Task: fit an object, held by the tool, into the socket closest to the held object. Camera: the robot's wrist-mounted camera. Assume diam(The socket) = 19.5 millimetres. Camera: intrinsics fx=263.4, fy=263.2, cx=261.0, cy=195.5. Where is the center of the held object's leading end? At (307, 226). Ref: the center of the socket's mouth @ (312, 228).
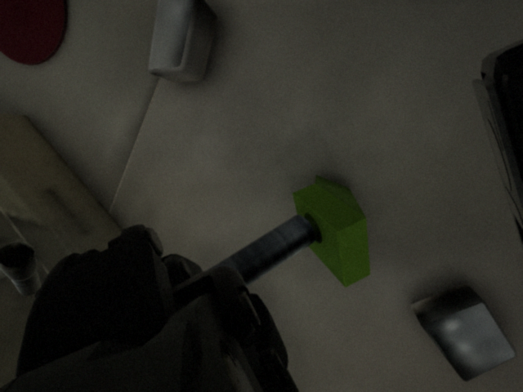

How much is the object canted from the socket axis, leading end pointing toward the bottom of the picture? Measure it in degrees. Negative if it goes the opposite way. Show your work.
Leading end at (307, 226)
30 mm back along its center line: (265, 253)
If it were straight, that would be at (261, 248)
The difference has a component of 6.6 px toward the bottom of the picture
At about 1.82 px/mm, that's 6.6 / 1.82 = 3.6 mm
Its rear end leans asin(3.6 / 30) = 7° that way, so its leading end points toward the top of the picture
So: -7
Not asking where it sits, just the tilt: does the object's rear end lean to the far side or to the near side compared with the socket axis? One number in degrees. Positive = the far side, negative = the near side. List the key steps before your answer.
If it were straight, the object would be seen about 73° from end-on
It's seen about 66° from end-on
Its rear end leans 73 - 66 = 7° to the near side, so its leading end points to the far side
So: -7
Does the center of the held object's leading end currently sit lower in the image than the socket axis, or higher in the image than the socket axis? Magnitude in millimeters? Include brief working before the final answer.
Leading end at (307, 226), socket at (312, 228)
Gap along the axis ≈ 3.5 mm
Pushed straight in, it lands at (312, 224)
Its miss has a component of 3.4 px toward the top of the picture
Scale that way ≈ 1.71 px/mm
Offset = 3.4 / 1.71 = 2.0 mm
So: 2.0 mm higher
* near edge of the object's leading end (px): (313, 223)
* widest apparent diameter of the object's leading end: 30 px
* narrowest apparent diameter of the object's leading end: 12 px
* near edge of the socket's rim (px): (318, 225)
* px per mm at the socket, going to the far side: 0.5
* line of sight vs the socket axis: 72°
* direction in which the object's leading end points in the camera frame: [0.83, -0.46, 0.32]
